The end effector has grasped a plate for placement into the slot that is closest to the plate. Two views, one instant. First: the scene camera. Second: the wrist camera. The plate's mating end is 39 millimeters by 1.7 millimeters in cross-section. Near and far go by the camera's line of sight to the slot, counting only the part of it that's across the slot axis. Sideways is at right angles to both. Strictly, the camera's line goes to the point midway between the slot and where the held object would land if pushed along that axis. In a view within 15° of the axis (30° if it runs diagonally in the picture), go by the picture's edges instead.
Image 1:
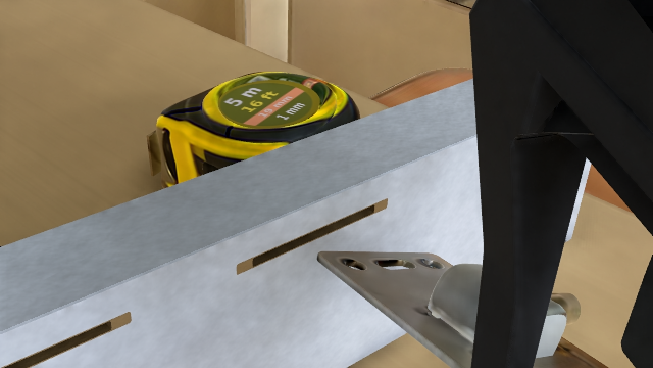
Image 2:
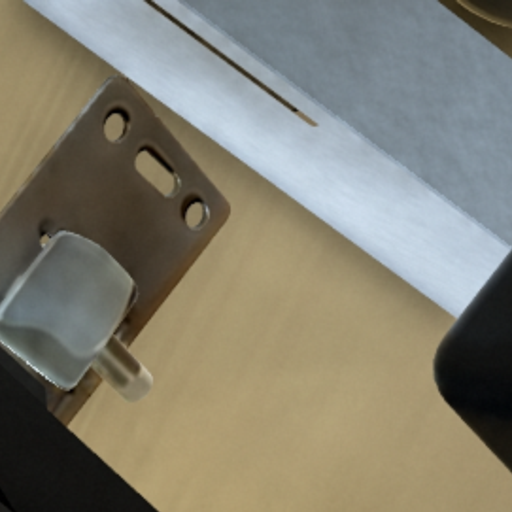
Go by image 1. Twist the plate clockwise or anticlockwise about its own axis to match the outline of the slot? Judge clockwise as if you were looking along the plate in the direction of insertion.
Anticlockwise
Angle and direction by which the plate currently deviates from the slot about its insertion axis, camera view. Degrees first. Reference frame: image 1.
21° clockwise
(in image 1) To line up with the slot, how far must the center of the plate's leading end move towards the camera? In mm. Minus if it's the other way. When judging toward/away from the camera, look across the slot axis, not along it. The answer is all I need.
+0.2
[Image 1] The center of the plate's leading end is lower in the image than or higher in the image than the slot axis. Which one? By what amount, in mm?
Higher, 4.9 mm
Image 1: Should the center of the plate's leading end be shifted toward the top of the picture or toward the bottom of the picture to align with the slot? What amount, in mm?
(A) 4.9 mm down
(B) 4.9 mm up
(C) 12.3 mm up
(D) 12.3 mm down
A
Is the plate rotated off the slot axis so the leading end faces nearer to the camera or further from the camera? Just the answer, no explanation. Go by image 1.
Further
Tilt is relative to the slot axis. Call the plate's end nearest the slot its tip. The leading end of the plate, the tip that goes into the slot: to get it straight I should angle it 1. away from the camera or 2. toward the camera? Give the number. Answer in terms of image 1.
2
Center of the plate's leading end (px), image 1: [374, 253]
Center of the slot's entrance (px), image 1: [316, 234]
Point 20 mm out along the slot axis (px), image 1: [368, 274]
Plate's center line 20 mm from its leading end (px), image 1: [429, 292]
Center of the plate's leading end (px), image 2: [178, 139]
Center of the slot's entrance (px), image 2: [212, 49]
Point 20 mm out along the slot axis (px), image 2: [150, 139]
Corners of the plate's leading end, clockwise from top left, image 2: [114, 69], [120, 70], [236, 204], [230, 203]
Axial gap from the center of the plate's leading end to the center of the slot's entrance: 17.7 mm
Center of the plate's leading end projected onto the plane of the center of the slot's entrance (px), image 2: [234, 58]
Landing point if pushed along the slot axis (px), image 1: [328, 219]
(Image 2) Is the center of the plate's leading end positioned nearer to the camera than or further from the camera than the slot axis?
Nearer
